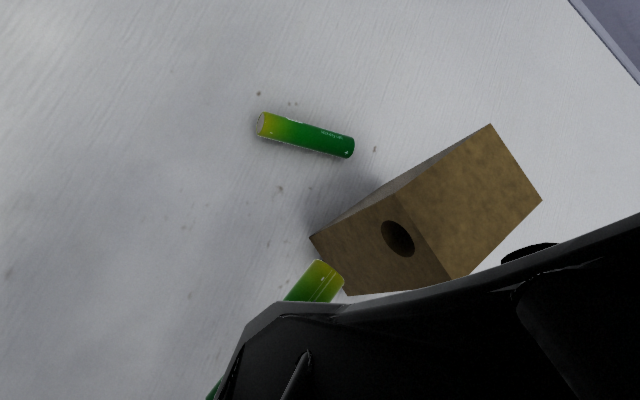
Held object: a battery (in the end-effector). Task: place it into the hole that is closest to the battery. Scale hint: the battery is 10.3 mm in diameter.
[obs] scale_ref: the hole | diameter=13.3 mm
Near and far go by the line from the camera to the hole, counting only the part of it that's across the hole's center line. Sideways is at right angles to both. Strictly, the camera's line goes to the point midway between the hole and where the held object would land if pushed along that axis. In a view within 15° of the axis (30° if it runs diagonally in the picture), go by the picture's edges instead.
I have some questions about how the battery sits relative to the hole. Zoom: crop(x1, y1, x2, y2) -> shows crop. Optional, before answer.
crop(260, 150, 440, 330)
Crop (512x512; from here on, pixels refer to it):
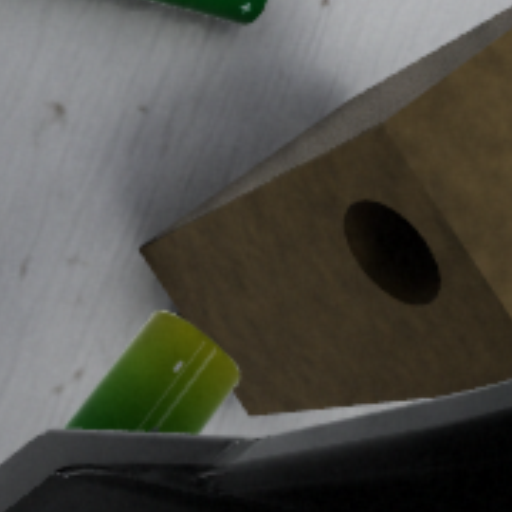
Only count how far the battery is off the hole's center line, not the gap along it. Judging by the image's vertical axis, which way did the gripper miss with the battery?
Up
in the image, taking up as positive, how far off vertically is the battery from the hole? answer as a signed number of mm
+4.9 mm
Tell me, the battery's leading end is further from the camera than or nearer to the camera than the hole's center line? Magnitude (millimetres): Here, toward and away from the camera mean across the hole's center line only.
Nearer, 3.9 mm
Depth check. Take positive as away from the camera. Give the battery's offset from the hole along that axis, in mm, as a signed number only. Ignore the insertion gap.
-3.9
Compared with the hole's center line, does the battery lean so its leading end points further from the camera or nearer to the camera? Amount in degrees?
Nearer, 11.8°
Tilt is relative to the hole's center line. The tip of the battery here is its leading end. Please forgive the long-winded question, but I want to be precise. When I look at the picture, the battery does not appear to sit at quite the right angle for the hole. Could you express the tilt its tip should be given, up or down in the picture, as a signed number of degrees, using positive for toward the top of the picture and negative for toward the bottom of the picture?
-13.9°
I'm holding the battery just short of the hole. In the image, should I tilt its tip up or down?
Down
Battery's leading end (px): (200, 340)
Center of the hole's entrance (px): (390, 253)
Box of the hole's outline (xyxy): [343, 200, 440, 305]
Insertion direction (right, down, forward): [0.74, -0.49, 0.45]
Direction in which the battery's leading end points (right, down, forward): [0.61, -0.73, 0.30]
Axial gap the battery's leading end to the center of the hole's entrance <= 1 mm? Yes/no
No
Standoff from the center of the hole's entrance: 25.1 mm
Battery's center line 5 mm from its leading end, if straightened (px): (161, 371)
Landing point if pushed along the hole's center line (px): (375, 204)
